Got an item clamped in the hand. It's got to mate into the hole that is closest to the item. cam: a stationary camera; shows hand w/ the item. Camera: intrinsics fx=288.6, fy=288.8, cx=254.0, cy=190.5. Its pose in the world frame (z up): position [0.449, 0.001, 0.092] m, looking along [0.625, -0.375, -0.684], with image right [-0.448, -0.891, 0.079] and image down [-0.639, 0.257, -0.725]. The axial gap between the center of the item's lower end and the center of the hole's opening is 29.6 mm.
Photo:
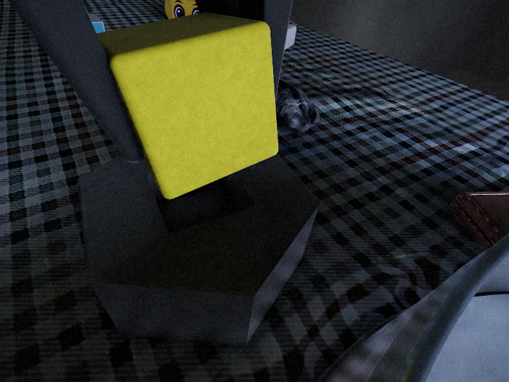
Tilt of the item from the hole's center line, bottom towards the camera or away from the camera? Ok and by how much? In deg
Towards, 6°
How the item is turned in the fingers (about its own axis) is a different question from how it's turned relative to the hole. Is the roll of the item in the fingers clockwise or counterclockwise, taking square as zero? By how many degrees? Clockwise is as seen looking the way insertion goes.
0°
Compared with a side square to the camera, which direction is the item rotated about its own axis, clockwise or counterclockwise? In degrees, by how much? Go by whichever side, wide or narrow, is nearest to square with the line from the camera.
Counterclockwise, 16°
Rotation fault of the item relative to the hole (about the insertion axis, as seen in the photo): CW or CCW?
CCW
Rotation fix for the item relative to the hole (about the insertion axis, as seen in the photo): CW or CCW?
CW
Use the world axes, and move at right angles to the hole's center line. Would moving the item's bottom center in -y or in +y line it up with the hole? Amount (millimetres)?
-y, 4 mm
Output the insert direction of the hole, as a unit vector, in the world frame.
[0.00, 0.00, -1.00]
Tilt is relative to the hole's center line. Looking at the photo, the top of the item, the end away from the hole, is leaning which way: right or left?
left
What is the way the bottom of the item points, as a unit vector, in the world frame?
[-0.15, -0.13, -0.98]
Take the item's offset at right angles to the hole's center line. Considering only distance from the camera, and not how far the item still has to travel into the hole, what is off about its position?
It is too close to the camera
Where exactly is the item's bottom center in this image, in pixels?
(203, 152)
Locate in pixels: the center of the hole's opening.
(199, 189)
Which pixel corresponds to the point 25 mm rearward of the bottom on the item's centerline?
(175, 39)
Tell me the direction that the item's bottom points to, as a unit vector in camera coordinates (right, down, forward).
[0.10, 0.77, 0.63]
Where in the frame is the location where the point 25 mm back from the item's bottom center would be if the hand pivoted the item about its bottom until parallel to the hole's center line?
(197, 41)
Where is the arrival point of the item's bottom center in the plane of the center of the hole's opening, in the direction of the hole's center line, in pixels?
(207, 229)
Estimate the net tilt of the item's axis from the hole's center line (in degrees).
11°
